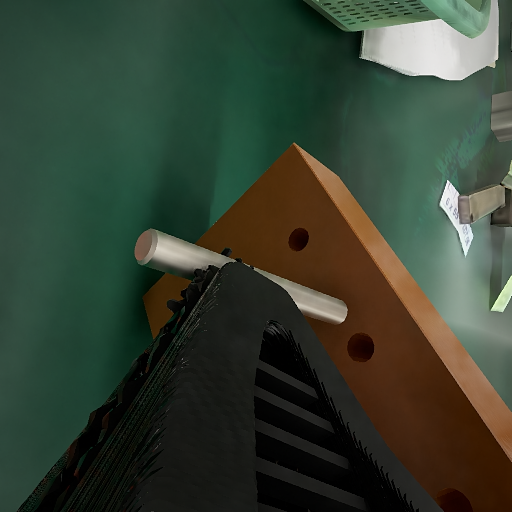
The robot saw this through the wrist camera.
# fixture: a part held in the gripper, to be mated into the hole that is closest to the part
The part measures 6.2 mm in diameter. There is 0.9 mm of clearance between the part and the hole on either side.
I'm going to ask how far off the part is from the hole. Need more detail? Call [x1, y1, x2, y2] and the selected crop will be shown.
[270, 270, 420, 420]
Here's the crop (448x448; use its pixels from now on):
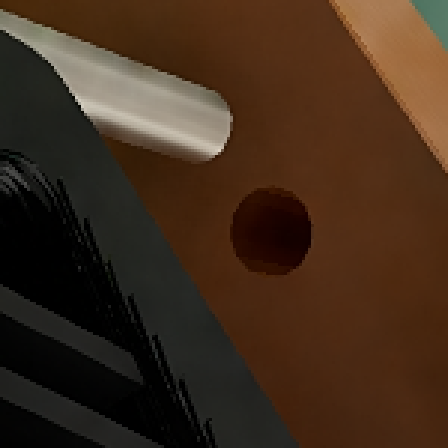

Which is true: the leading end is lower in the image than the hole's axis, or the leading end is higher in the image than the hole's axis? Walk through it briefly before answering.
Leading end at x=203, y=127, hole at x=270, y=231
Gap along the axis ≈ 16.0 mm
Pushed straight in, it lands at x=293, y=156
Its miss has a component of 78.2 px up in the image
Scale that way ≈ 11.22 px/mm
Offset = 78.2 / 11.22 = 7.0 mm
=> higher

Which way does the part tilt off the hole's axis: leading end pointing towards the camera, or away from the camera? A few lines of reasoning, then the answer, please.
Leading end at x=203, y=127
10 mm back along its center line: x=129, y=101
If it were straight, that would be at x=135, y=105
The difference has a component of 7.4 px away from the camera
At about 10.97 px/mm, that's 7.4 / 10.97 = 0.7 mm
Its tail end leans asin(0.7 / 10) = 4° that way, so its leading end points towards the camera
=> towards

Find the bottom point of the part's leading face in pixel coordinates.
x=193, y=164

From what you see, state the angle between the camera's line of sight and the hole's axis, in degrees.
28

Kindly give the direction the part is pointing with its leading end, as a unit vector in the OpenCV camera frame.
[0.69, 0.28, 0.67]
